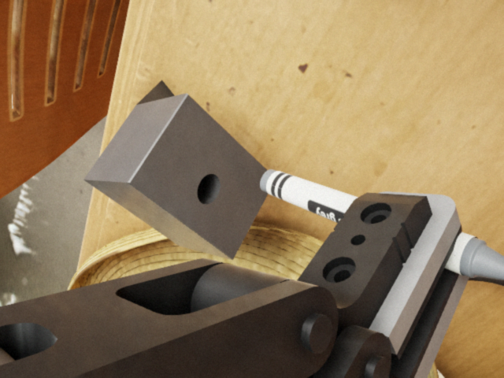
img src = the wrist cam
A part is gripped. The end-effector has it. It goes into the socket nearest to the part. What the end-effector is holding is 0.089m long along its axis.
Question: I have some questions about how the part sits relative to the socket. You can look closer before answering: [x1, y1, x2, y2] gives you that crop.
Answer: [190, 100, 380, 290]
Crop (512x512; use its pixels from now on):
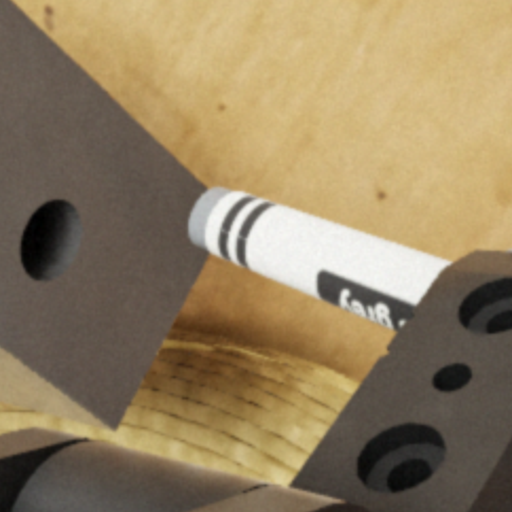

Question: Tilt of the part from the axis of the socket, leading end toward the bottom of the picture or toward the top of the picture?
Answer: Up

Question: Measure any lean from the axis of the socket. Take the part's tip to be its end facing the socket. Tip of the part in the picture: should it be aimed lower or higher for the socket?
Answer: lower

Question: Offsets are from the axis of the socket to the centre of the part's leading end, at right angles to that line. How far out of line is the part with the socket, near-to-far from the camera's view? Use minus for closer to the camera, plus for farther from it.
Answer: +5.4 mm

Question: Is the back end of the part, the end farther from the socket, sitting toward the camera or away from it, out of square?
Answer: Toward the camera

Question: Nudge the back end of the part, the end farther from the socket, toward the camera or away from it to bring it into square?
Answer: Away from it

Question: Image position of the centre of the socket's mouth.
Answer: (51,240)

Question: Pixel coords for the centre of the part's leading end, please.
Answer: (207,215)

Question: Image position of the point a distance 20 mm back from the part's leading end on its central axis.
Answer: (302,250)

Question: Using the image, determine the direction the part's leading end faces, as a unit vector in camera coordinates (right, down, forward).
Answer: [-0.53, -0.22, 0.82]

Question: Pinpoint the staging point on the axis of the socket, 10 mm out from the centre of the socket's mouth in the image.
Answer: (92,243)

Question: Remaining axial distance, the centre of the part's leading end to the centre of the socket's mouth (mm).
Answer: 27.4 mm

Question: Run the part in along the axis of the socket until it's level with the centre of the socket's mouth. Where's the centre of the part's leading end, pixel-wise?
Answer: (84,210)

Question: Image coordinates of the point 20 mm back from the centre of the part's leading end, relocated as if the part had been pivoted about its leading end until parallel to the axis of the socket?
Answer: (319,219)
